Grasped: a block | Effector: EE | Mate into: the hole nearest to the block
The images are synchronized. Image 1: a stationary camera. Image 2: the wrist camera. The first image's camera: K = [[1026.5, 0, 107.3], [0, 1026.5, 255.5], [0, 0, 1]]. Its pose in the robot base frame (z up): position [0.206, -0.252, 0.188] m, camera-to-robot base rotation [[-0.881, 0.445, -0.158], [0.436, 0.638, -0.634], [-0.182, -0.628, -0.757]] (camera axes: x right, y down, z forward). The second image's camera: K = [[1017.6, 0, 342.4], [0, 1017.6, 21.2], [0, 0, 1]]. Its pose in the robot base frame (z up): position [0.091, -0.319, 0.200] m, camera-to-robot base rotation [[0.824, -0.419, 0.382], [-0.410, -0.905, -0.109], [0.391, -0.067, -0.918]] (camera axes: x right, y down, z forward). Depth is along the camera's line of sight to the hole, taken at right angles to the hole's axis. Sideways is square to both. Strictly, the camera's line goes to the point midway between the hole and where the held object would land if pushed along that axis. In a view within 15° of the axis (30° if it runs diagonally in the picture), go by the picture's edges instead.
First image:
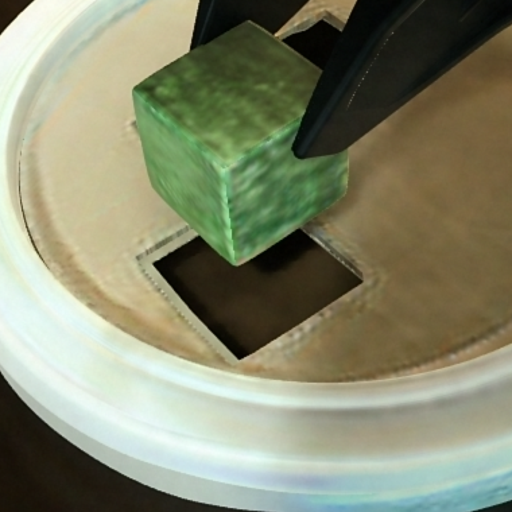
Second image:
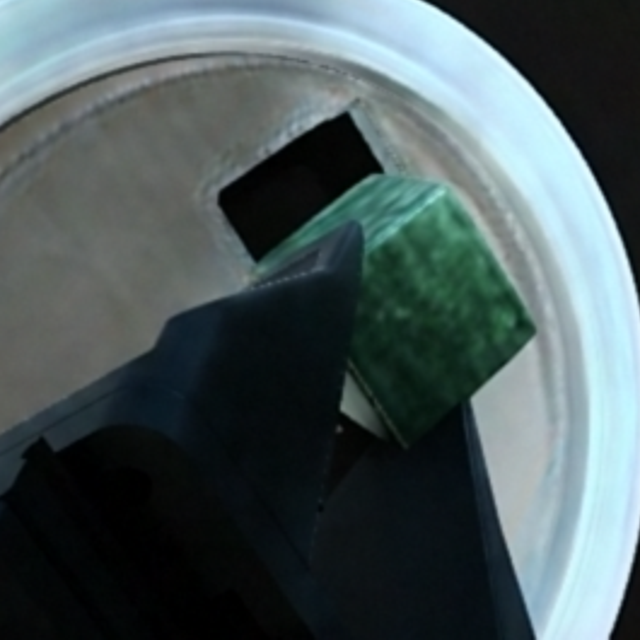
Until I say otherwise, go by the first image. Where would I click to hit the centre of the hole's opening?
(246, 268)
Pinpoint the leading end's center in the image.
(246, 192)
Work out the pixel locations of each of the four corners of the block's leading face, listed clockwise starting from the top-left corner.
(148, 188), (256, 120), (350, 195), (235, 272)
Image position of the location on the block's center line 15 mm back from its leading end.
(241, 141)
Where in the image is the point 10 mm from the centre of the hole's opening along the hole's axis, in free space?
(242, 238)
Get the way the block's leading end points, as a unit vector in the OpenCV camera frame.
[0.17, 0.61, 0.77]
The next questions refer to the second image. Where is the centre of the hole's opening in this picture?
(335, 222)
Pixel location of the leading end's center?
(353, 286)
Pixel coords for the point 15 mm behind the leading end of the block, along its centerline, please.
(389, 300)
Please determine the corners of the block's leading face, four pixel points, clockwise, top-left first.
(242, 270), (372, 169), (455, 302), (334, 408)
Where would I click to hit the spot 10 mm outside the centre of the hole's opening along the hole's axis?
(356, 229)
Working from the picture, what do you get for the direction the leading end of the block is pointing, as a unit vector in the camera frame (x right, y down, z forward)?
[-0.38, 0.09, 0.92]
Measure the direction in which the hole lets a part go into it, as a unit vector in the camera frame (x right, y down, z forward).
[-0.39, 0.07, 0.92]
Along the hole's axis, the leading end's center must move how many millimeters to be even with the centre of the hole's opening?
13.0 mm
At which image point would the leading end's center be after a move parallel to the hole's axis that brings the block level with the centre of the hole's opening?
(326, 275)
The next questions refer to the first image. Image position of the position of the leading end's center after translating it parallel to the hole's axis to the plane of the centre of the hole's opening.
(251, 232)
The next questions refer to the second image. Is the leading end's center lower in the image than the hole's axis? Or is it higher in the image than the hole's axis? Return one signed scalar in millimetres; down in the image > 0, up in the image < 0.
9.8
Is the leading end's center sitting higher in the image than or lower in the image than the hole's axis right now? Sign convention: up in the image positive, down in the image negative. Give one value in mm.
-9.8
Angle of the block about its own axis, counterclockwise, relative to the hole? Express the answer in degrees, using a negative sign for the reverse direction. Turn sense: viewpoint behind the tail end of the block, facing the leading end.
1
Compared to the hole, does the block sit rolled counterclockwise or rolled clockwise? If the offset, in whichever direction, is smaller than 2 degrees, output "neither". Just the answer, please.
neither
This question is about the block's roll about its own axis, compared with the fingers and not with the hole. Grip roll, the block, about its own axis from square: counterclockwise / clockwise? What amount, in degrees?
0 degrees
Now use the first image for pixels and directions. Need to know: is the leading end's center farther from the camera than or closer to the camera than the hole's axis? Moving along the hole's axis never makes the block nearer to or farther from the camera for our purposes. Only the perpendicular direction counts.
farther
